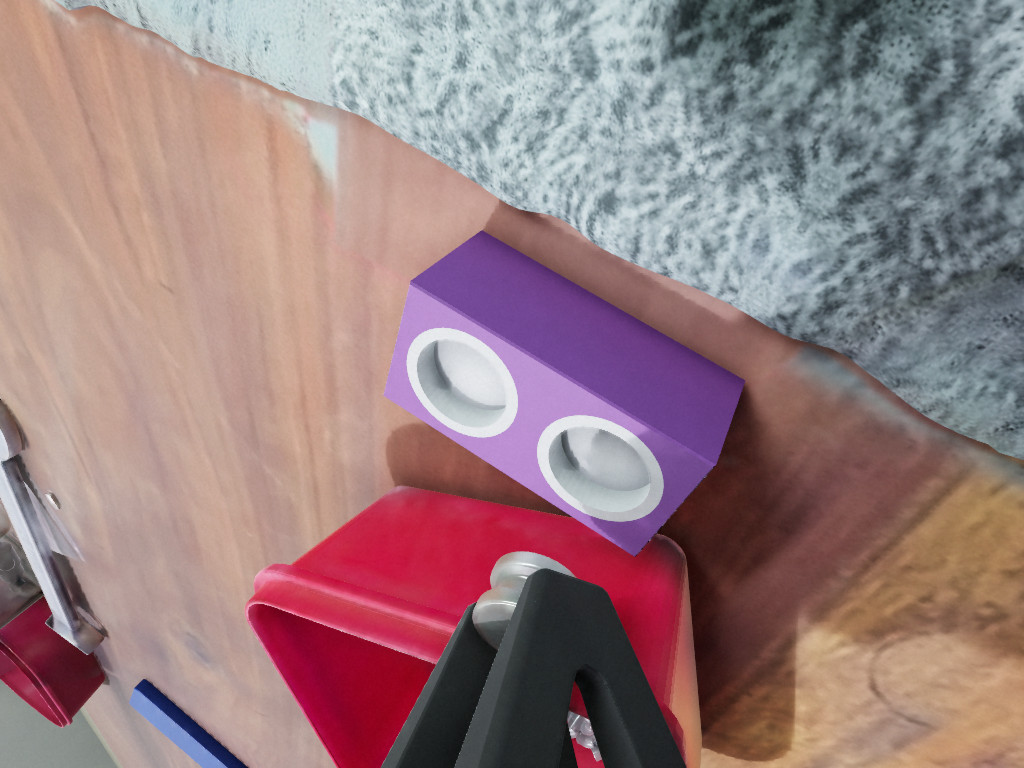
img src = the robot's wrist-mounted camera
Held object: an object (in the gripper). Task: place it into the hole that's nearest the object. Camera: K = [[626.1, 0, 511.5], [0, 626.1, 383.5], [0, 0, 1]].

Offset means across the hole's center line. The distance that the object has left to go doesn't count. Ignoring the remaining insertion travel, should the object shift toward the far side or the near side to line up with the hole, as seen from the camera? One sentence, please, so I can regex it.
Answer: It should shift toward the near side.
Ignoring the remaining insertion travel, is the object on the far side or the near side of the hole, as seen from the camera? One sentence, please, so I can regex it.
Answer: It is on the far side.
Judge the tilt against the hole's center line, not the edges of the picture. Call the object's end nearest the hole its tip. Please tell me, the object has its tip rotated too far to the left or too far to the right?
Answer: Too far to the left.
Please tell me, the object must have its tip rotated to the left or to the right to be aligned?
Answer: To the right.
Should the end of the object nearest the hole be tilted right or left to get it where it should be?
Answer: right
